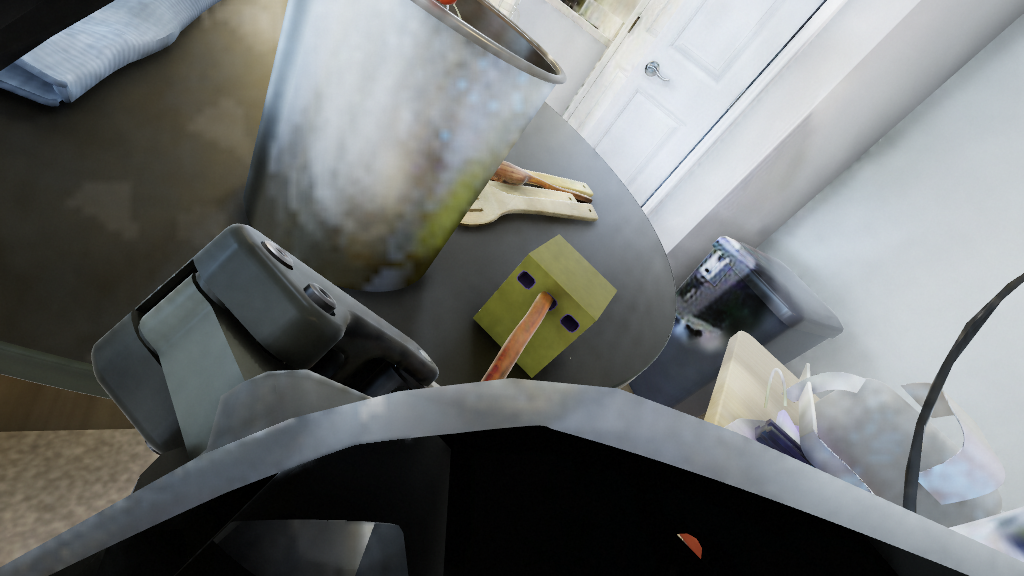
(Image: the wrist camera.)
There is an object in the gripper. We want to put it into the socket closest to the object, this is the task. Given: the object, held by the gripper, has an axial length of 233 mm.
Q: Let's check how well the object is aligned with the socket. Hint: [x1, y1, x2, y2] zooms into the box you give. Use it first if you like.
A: [480, 250, 580, 350]
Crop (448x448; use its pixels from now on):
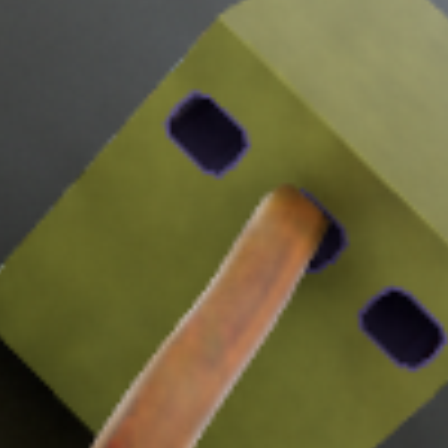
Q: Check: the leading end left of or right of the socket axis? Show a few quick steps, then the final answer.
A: Leading end at (295, 212), socket at (304, 230)
Gap along the axis ≈ 0.9 mm
Pushed straight in, it lands at (298, 210)
Its miss has a component of 6.9 px left
Scale that way ≈ 6.71 px/mm
Offset = 6.9 / 6.71 = 1.0 mm
Answer: left
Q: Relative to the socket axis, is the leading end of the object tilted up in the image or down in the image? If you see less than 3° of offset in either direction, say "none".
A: none
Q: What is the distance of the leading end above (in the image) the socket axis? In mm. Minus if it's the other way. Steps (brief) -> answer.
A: Leading end at (295, 212), socket at (304, 230)
Gap along the axis ≈ 0.9 mm
Pushed straight in, it lands at (298, 210)
Its miss has a component of 19.5 px up in the image
Scale that way ≈ 6.55 px/mm
Offset = 19.5 / 6.55 = 3.0 mm
Answer: 3.0
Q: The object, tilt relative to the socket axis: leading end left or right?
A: left
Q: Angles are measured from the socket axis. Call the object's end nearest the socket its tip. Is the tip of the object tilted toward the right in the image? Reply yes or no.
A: no
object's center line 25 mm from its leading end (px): (247, 285)
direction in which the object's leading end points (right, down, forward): [0.32, -0.36, 0.88]
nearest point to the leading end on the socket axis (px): (301, 232)
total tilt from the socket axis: 7°
